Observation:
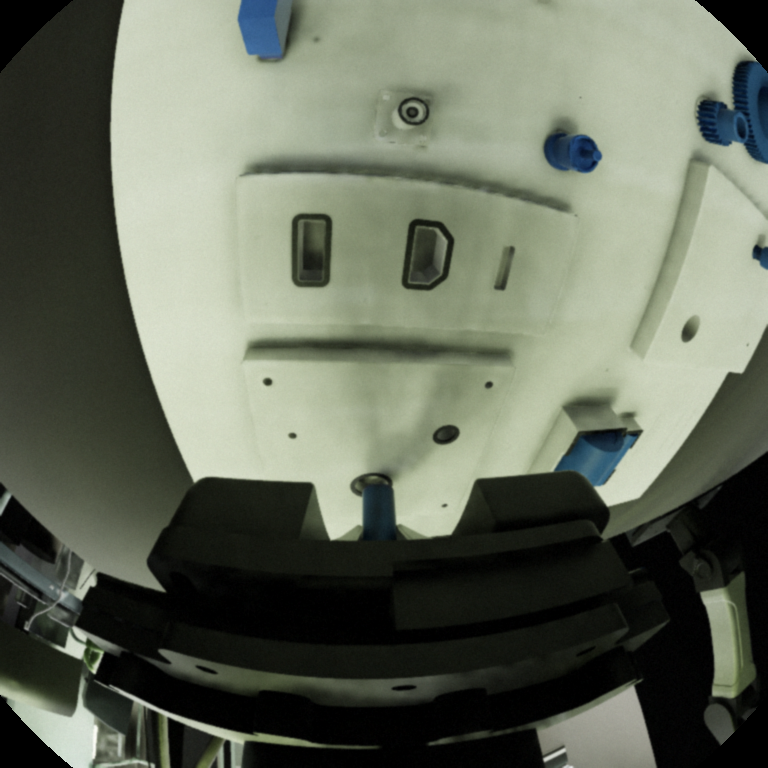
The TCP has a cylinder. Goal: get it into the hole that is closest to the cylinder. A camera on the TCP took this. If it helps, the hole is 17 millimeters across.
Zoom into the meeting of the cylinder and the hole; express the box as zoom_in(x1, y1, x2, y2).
zoom_in(320, 460, 440, 580)
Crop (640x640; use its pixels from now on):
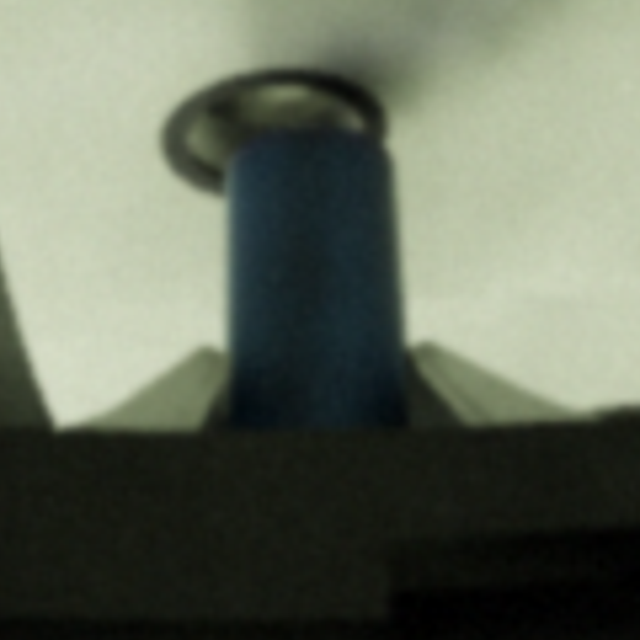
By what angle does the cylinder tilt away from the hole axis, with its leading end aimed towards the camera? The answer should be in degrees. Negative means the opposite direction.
0
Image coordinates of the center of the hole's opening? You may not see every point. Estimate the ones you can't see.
[275, 139]
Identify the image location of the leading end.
[311, 169]
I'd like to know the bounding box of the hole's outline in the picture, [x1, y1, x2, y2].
[186, 86, 360, 187]
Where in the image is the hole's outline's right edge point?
[362, 129]
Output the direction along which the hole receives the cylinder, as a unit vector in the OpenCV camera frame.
[-0.11, -0.60, 0.79]
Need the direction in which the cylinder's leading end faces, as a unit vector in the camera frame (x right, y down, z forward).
[-0.03, -0.60, 0.80]
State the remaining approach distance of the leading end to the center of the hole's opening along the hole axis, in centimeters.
0.6 cm
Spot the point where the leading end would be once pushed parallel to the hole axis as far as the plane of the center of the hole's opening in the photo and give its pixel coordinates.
[304, 115]
